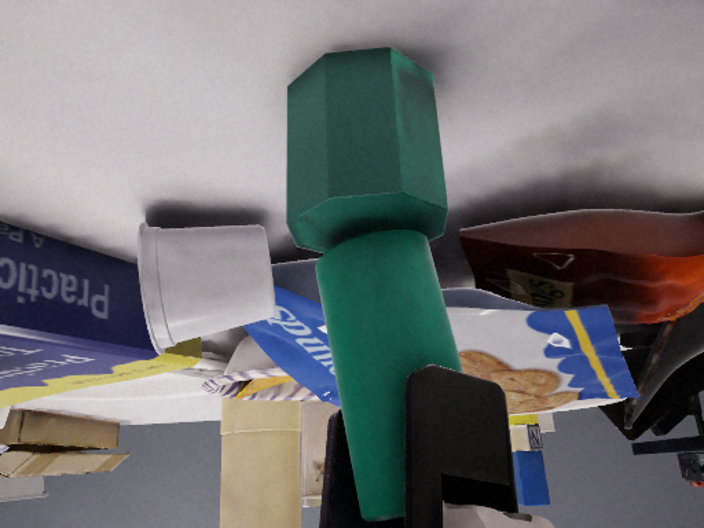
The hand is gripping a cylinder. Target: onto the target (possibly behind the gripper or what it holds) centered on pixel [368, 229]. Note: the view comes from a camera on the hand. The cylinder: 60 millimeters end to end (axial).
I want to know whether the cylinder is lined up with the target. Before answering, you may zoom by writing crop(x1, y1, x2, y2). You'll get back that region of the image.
crop(270, 100, 600, 430)
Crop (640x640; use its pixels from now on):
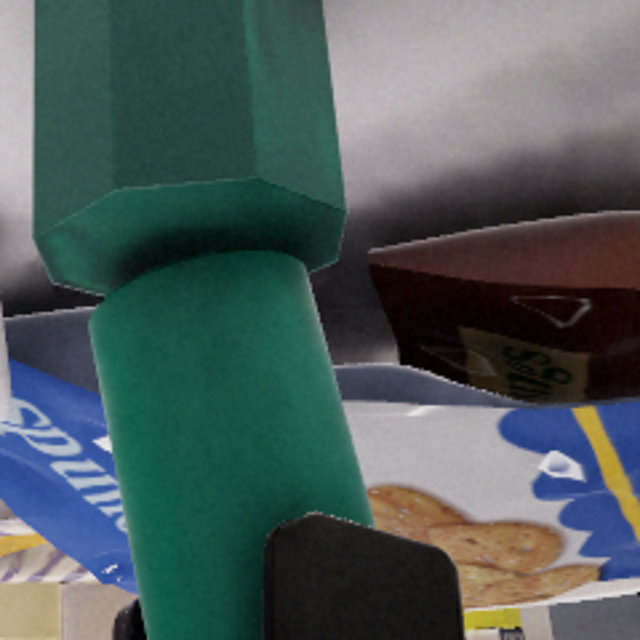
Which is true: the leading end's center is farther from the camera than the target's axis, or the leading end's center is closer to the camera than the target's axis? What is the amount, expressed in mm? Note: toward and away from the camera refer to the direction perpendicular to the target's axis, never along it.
7.9 mm farther
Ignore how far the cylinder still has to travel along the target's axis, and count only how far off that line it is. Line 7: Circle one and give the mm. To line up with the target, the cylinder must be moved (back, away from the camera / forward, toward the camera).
Forward, toward the camera, 7.9 mm
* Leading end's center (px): (196, 296)
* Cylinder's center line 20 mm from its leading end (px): (235, 440)
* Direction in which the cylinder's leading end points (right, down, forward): [-0.23, -0.91, 0.34]
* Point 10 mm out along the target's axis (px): (196, 324)
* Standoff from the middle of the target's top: 3.3 mm
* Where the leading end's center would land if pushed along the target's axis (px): (194, 273)
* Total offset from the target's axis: 7.9 mm
